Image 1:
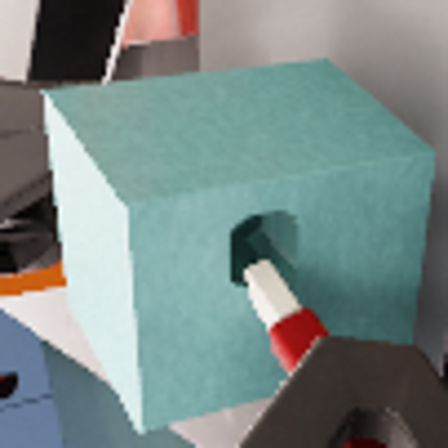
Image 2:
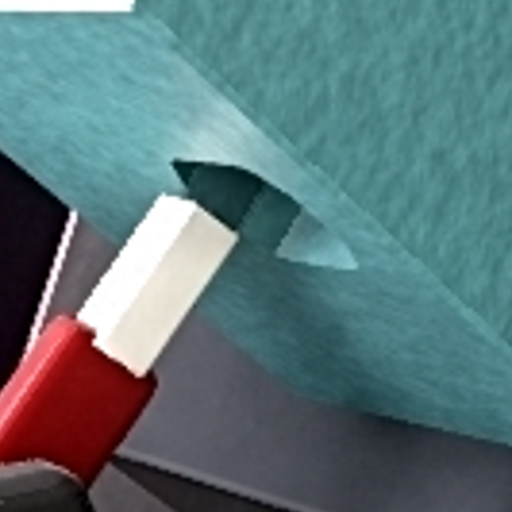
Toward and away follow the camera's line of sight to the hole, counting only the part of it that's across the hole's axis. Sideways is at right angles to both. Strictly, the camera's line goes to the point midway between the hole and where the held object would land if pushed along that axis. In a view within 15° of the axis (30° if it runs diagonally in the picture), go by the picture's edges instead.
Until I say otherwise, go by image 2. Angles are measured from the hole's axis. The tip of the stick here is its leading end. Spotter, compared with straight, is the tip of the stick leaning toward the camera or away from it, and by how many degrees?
Toward the camera, 9.6°
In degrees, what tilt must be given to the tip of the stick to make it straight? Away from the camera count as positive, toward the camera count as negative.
+9.6°
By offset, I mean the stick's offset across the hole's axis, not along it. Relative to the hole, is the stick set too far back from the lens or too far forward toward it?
Too far back from the lens, 3.1 mm.
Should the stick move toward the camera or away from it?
toward
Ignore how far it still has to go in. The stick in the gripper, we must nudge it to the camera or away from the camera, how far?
To the camera, 3.1 mm.
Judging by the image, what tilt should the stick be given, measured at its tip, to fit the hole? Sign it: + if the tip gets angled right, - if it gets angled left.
-2.8°
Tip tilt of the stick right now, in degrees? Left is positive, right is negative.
-2.8°
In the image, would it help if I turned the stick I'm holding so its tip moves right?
No
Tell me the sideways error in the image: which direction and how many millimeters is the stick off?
Left, 3.2 mm
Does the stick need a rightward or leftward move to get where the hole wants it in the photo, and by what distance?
Rightward, 3.2 mm
